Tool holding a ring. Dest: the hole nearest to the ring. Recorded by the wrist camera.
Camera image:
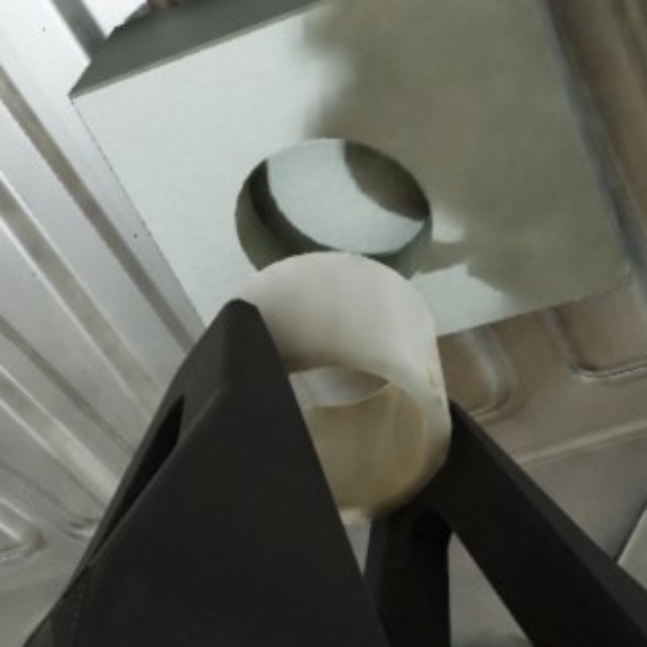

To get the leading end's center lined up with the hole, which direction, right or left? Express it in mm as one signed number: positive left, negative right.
2

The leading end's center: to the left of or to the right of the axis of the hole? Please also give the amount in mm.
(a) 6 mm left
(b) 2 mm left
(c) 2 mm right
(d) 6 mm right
c

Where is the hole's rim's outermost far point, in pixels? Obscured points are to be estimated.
[319, 304]

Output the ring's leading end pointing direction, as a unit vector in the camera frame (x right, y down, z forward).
[-0.03, -0.54, 0.84]

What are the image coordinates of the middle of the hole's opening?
[333, 226]

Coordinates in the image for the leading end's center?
[326, 338]

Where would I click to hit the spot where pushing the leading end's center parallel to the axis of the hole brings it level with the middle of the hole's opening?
[344, 227]

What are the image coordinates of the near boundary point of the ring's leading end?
[341, 249]

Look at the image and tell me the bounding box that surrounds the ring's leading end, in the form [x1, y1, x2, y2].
[218, 249, 433, 417]

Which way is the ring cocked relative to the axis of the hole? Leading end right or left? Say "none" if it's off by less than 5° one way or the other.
Left

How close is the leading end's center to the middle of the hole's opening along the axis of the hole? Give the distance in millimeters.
28 mm
